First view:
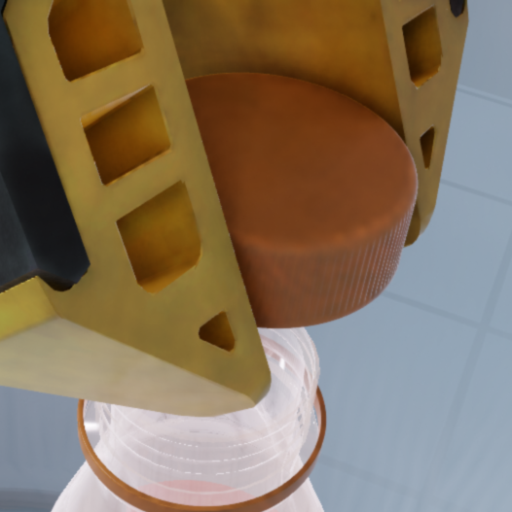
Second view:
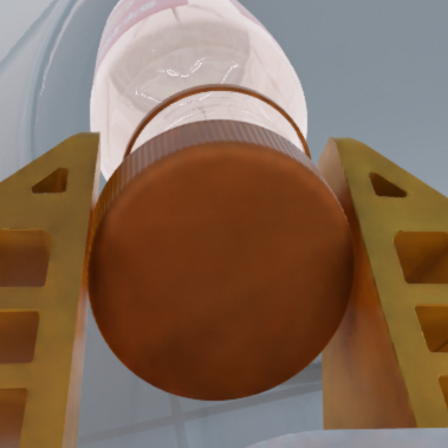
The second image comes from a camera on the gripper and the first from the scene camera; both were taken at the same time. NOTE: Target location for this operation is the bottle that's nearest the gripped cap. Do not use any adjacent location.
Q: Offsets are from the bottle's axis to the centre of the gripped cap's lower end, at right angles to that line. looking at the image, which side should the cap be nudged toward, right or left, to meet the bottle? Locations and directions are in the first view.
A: left

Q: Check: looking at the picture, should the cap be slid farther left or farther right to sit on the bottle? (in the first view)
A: Farther left

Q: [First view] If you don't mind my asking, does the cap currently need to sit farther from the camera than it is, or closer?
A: closer

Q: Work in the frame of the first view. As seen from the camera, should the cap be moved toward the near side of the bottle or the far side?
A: near
